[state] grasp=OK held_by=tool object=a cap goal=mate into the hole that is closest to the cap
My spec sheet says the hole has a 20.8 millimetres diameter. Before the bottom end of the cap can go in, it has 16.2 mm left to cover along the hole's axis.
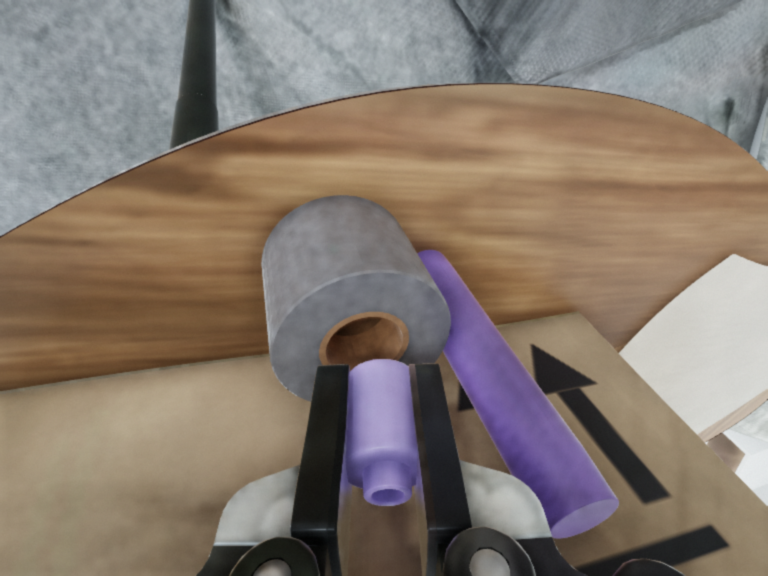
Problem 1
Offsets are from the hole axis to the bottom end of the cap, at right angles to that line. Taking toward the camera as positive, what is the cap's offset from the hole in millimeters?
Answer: 5.6 mm
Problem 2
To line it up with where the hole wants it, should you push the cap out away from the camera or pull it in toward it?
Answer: Push out
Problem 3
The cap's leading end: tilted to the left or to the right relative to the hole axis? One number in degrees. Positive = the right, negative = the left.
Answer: 14
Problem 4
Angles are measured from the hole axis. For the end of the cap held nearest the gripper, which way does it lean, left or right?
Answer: left
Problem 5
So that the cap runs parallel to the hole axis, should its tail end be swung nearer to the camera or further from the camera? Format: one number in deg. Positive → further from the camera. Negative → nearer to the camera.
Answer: -1
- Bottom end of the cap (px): [381, 379]
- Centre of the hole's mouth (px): [365, 347]
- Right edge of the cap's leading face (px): [416, 374]
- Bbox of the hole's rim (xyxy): [325, 316, 402, 374]
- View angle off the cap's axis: 54°
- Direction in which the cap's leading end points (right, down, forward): [-0.03, -0.67, 0.74]
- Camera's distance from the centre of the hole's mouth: 11.4 cm
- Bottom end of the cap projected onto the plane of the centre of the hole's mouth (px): [364, 331]
